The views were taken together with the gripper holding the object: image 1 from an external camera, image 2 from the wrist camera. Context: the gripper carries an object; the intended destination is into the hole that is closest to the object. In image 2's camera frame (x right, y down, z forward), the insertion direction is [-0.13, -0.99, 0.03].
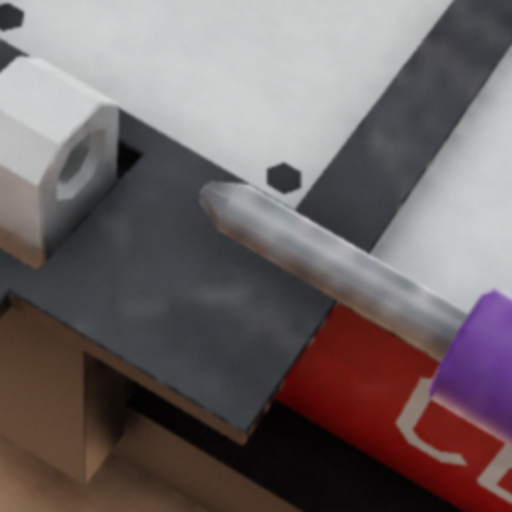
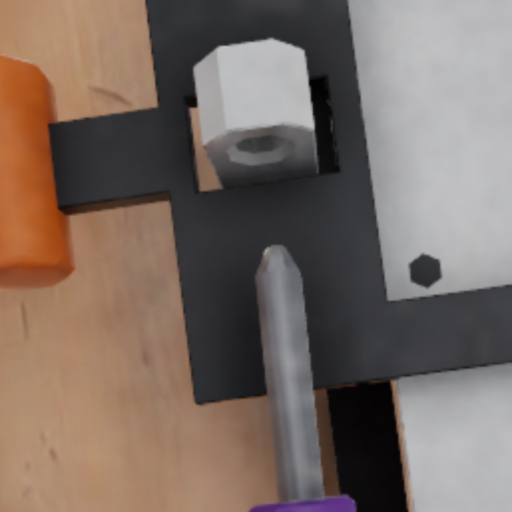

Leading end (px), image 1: (204,190)
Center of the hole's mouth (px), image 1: (81,164)
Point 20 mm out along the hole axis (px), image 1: (218,245)
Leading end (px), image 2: (275,247)
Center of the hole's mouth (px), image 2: (261,150)
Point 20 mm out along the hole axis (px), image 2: (279,284)
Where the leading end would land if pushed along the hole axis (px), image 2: (259,126)
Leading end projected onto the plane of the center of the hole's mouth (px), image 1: (84,119)

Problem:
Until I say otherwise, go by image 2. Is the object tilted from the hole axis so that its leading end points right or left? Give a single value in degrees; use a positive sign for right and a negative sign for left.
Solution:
1

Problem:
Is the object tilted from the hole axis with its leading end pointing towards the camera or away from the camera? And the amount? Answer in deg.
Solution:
Away, 3°

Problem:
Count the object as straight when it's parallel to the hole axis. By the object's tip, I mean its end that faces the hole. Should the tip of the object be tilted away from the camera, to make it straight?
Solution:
No

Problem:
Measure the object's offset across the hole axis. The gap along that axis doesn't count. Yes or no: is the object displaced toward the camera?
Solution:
Yes

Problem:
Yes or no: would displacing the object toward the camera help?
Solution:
No
